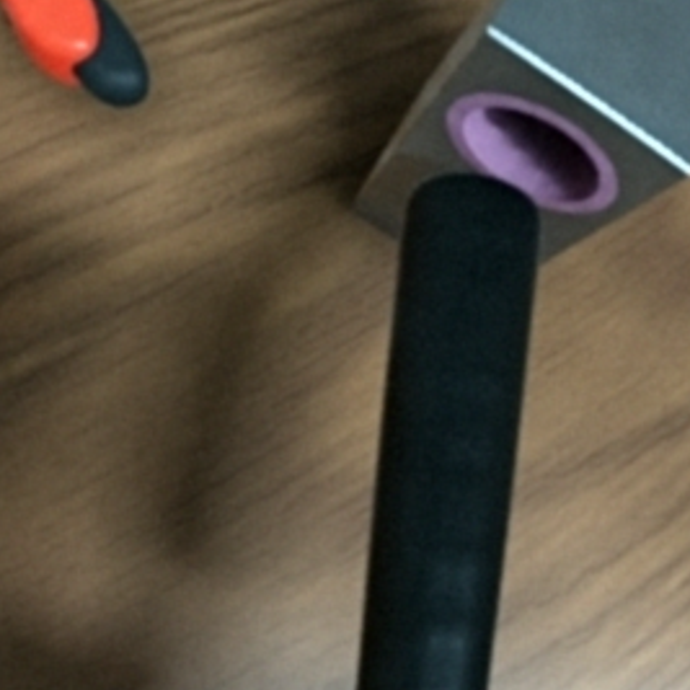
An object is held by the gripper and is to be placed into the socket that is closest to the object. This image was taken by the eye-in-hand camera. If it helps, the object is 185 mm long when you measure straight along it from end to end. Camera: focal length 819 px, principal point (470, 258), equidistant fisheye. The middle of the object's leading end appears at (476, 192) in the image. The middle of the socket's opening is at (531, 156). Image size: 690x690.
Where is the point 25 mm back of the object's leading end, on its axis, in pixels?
(457, 362)
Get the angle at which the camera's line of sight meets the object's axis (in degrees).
59.4
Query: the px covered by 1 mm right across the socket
7.1
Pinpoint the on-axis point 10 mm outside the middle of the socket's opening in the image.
(503, 211)
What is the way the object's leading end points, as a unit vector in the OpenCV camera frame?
[0.10, -0.89, 0.44]
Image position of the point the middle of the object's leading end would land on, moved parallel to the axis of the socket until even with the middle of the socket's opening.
(498, 151)
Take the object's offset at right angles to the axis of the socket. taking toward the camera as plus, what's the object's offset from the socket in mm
-2.6 mm
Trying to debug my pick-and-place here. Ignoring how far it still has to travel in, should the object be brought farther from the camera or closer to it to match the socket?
Closer
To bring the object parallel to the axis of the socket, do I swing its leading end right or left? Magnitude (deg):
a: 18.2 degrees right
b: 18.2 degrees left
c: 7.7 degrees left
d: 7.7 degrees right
a
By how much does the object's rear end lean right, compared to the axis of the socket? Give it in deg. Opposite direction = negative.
18.2
